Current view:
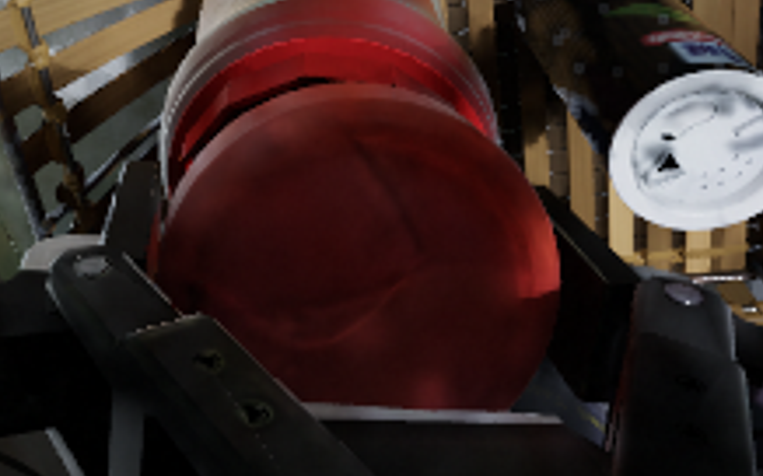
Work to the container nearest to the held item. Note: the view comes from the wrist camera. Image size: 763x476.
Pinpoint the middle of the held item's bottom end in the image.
x=346, y=263

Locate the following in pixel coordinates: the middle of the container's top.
x=327, y=216

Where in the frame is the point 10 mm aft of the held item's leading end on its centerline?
x=357, y=290

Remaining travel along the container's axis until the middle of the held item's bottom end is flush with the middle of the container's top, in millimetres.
11.0 mm

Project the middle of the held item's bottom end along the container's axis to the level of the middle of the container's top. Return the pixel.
x=344, y=225

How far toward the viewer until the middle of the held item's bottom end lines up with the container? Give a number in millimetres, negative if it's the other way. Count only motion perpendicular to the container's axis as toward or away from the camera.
2.0

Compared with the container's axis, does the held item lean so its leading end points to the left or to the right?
Left

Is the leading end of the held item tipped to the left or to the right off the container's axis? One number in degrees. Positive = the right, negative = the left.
-8

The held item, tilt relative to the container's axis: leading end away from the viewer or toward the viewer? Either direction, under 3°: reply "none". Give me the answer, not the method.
Away

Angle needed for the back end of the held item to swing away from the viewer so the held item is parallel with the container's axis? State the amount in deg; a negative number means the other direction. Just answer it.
13
